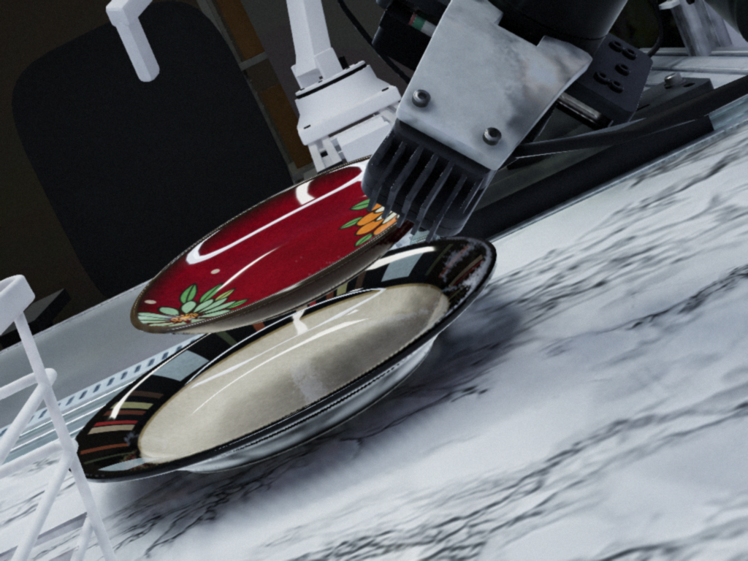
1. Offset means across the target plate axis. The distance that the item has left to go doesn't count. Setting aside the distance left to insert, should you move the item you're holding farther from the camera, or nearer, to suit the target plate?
Farther
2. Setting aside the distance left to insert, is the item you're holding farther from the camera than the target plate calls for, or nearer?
Nearer
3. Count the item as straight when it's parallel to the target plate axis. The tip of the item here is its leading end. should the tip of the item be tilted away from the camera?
no
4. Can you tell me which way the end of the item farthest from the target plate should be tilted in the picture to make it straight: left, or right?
Right
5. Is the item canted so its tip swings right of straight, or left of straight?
Right
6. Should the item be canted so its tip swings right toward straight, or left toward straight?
Left
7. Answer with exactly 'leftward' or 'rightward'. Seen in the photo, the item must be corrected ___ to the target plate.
leftward
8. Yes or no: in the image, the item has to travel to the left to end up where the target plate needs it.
Yes
